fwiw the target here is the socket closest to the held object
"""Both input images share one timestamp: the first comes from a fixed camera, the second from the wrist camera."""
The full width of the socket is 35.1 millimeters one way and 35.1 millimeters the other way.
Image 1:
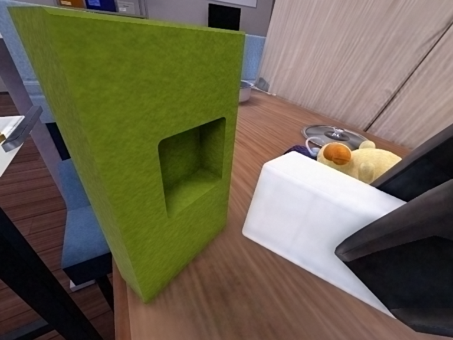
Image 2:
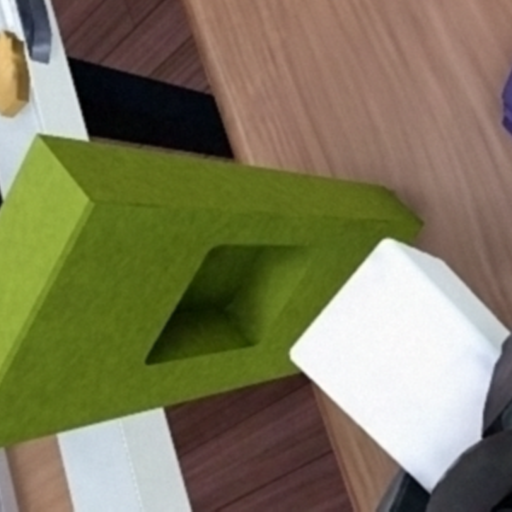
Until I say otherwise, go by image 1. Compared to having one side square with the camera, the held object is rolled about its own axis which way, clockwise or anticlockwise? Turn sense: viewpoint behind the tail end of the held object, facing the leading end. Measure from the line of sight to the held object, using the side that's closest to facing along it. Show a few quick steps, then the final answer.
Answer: Across its leading end, its midline runs from (257, 218) to (279, 154)
Square to the camera, that would run from (251, 222) to (284, 155)
So it's rolled about 26° anticlockwise
Answer: Anticlockwise
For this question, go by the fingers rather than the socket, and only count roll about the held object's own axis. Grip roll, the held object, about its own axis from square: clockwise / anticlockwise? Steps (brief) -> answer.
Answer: Across its leading end, its midline runs from (257, 218) to (279, 154)
Square in the fingers, that would run from (259, 216) to (278, 155)
So it's rolled about 7° clockwise
Answer: Clockwise
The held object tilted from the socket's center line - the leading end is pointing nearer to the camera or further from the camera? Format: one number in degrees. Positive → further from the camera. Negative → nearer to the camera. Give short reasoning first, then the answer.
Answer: If it were straight, the held object would be seen about 75° from end-on
It's seen about 75° from end-on
Its tail end leans 75 - 75 = 0°
Answer: 0
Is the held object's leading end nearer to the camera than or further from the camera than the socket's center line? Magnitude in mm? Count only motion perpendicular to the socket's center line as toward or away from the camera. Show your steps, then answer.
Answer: Image 1: leading end at (267, 188), socket at (197, 166)
Image 2: leading end at (369, 300), socket at (238, 301)
Let g be the gap along the axis, d the offset away from image 1's camera, and s the offset downward in image 1
s ≈ -4.8 mm
In image 1 it looks 32.5 mm out along the axis: 0.81 g + 0.58 d + 0.02 s = 32.5
In image 2 it looks 22.1 mm across the axis (right is positive): 1.0 d - 0.06 s = 22.1
Solving: g = 24.6 mm, d = 21.8 mm
Answer: Further, 21.8 mm
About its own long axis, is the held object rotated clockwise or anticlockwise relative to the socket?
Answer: Clockwise
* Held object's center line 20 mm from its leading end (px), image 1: (311, 210)
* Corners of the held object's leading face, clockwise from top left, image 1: (262, 161), (292, 149), (271, 206), (239, 235)
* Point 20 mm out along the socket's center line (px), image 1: (237, 187)
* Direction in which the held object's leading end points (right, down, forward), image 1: [-0.79, -0.40, 0.47]
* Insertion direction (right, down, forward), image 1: [-0.80, -0.38, 0.47]
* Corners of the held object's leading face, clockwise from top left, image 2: (383, 233), (440, 257), (358, 355), (282, 354)
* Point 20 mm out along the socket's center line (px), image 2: (286, 356)
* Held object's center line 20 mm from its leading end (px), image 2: (425, 358)
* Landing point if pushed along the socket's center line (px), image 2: (308, 238)
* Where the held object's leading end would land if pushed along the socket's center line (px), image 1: (225, 168)
